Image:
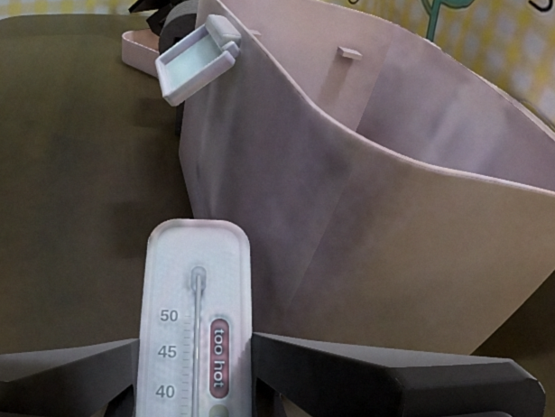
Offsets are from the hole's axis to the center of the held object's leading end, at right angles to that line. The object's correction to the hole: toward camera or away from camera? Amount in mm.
Away from camera, 8.9 mm.
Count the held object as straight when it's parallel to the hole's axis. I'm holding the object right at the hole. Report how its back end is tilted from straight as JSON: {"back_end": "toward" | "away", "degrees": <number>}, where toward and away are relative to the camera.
{"back_end": "away", "degrees": 16}
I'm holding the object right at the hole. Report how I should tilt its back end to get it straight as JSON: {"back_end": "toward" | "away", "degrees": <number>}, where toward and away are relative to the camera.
{"back_end": "toward", "degrees": 16}
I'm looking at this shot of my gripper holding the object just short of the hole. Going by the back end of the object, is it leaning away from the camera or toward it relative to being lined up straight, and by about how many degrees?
Away from the camera, 16°
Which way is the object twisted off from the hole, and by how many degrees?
Counterclockwise, 7°
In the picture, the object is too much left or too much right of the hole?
Too much right
